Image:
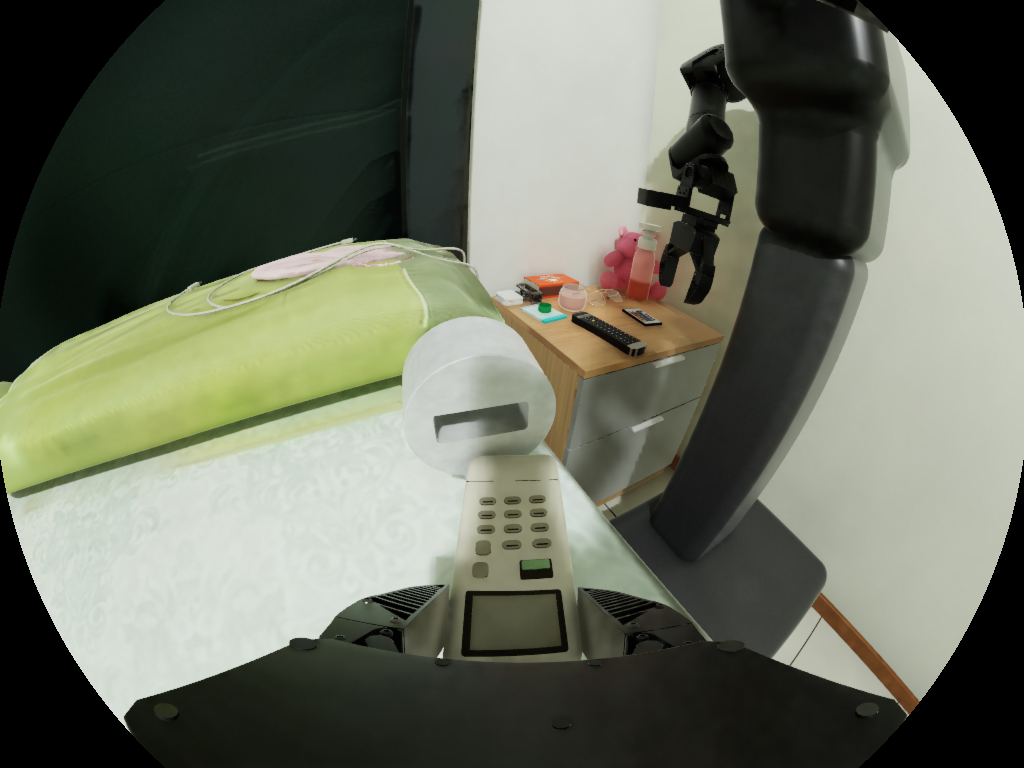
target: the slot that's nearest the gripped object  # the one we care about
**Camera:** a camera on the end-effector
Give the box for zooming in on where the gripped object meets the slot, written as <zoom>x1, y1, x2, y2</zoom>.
<zoom>290, 330, 720, 760</zoom>
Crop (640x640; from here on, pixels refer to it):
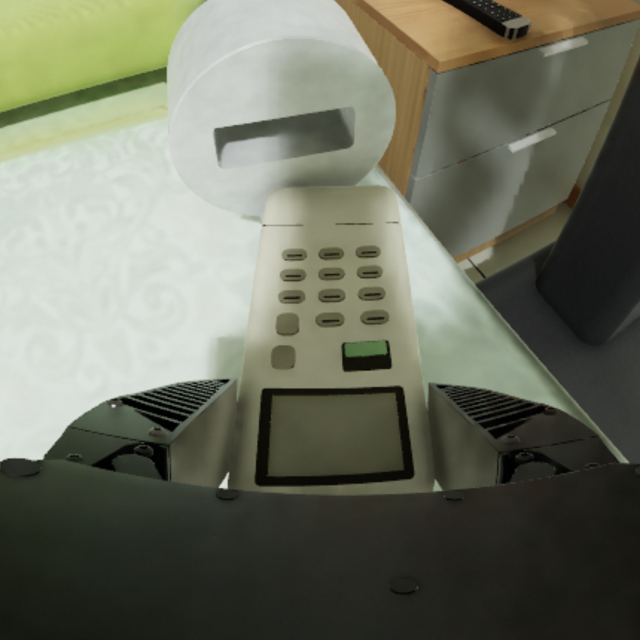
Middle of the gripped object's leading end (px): [331, 201]
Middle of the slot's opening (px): [286, 138]
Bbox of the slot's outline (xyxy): [211, 105, 355, 170]
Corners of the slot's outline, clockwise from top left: [211, 128], [355, 105], [354, 147], [219, 170]
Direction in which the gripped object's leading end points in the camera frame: [0.00, -0.45, 0.89]
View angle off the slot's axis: 42°
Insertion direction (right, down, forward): [-0.26, -0.55, 0.79]
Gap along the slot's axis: 7.4 mm
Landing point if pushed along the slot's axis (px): [327, 190]
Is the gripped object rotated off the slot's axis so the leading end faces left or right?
Right
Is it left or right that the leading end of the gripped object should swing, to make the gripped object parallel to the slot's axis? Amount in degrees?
13° left
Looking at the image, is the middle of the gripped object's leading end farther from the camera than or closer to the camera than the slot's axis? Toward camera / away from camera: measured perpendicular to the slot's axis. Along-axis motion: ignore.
Farther
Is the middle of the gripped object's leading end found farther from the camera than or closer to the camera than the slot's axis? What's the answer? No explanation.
Farther
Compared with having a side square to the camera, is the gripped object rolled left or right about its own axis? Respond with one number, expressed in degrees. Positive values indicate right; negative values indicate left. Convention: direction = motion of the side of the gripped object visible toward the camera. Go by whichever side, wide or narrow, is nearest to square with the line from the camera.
-2
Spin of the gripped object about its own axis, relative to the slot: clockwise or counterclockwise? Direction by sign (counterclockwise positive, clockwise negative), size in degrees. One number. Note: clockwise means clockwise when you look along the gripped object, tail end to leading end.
+1
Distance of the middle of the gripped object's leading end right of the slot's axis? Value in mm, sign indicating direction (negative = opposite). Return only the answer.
+9.6
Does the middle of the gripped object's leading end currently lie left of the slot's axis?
No
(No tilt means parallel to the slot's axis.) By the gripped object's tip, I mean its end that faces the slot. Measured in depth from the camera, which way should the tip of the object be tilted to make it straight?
Toward the camera
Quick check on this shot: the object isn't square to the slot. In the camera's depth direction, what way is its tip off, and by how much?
Away from the camera, 11°
